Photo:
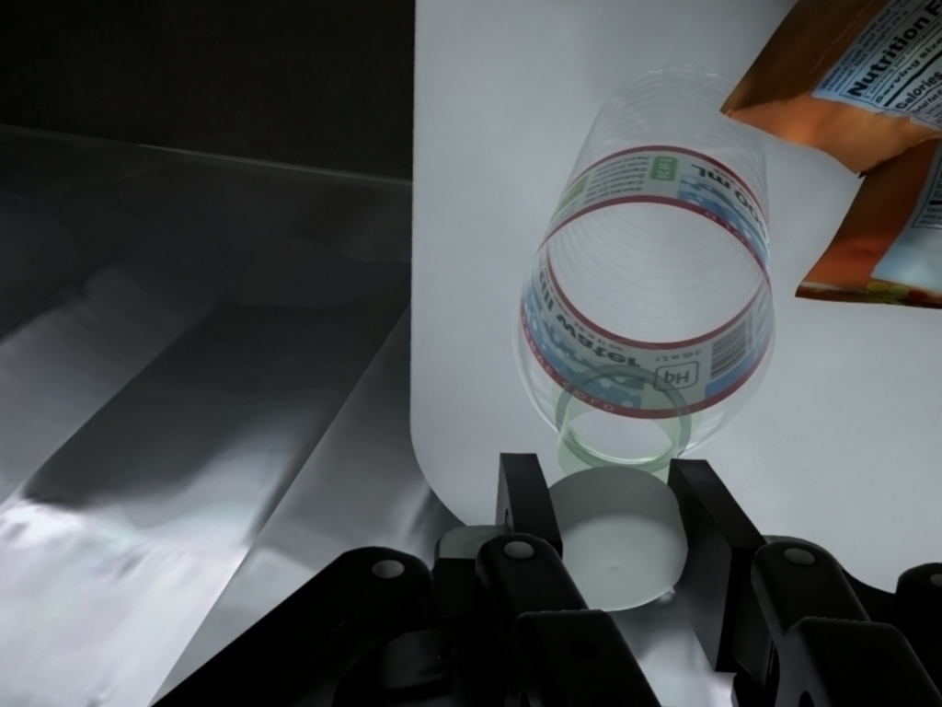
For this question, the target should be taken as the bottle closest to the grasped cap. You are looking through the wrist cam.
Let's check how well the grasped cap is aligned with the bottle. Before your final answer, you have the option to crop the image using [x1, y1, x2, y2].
[440, 260, 790, 610]
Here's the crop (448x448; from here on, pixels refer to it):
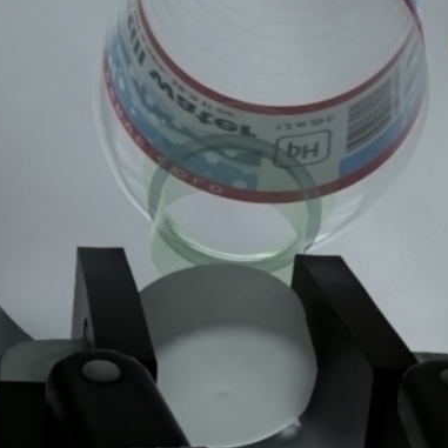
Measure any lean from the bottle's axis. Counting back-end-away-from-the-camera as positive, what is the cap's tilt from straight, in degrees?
3 degrees
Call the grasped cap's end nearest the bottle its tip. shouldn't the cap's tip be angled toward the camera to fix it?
no
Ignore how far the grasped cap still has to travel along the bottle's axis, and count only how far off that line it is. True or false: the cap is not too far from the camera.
False
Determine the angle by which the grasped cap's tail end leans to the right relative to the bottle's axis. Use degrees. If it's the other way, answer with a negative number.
16
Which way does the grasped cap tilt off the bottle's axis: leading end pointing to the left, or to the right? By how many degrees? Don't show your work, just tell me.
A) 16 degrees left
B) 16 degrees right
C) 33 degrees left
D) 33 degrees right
A
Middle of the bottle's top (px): [232, 210]
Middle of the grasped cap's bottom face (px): [210, 331]
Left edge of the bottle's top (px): [147, 192]
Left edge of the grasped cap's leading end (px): [116, 329]
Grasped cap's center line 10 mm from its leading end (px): [220, 385]
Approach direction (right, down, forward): [0.26, -0.53, 0.81]
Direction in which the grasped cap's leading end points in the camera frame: [-0.02, -0.60, 0.80]
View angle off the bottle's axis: 37 degrees
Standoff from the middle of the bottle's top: 26.6 mm
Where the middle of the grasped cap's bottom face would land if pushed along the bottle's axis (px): [232, 221]
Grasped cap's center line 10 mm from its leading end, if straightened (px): [200, 380]
